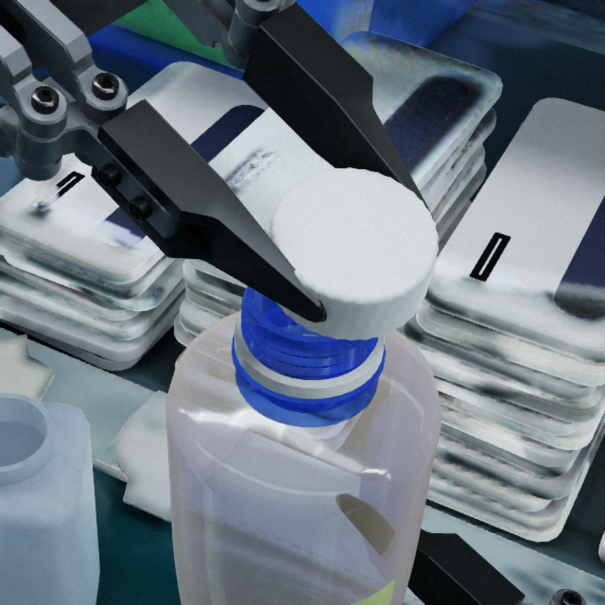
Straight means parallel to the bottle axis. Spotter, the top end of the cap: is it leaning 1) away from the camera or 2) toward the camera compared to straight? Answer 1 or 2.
2

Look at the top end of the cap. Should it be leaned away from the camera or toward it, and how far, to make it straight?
Away from the camera, 13 degrees

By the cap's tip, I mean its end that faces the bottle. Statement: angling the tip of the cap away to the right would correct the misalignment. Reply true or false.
true

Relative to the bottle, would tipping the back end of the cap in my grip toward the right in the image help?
No

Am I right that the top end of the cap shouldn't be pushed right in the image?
Yes

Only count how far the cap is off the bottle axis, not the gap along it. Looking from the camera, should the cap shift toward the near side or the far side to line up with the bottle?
Near side

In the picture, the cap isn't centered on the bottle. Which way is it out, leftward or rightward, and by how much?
Rightward, 7.0 mm

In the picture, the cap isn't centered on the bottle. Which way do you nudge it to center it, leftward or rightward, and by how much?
Leftward, 7.0 mm

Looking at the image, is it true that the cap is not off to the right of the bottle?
No
